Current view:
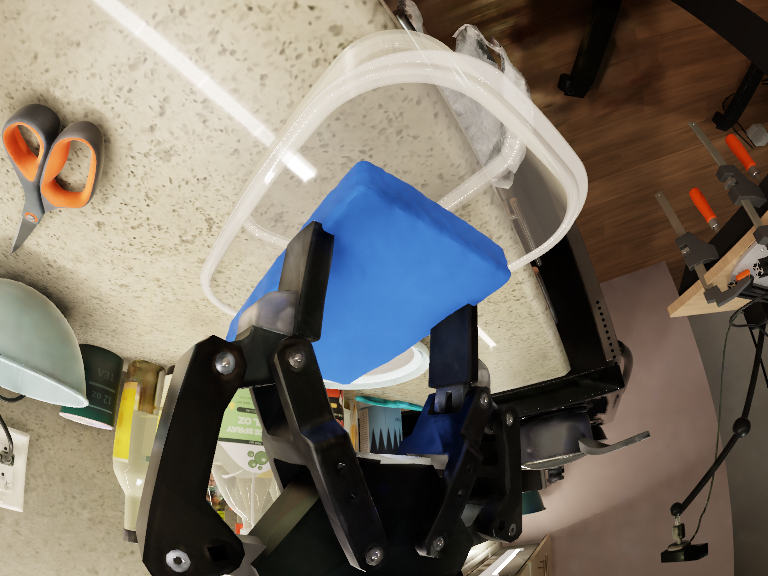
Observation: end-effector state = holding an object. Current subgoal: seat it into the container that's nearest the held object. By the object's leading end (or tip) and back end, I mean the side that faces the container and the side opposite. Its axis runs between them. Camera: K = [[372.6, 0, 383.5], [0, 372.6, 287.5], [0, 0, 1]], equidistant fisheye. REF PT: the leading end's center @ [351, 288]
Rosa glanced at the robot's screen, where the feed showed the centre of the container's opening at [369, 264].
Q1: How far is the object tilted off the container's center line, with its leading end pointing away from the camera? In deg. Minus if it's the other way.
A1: +9
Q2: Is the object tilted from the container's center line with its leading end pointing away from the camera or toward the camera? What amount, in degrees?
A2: 9° away
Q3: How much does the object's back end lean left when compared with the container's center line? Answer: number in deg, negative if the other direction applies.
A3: -1
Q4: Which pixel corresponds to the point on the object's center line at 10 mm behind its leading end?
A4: [352, 307]
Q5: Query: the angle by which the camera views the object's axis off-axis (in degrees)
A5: 51
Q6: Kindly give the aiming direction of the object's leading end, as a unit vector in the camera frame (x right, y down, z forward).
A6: [-0.08, -0.77, 0.63]
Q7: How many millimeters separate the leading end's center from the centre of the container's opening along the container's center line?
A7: 12.8 mm
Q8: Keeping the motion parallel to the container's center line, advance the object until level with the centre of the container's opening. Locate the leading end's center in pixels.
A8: [351, 264]
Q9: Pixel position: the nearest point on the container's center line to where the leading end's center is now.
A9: [370, 288]
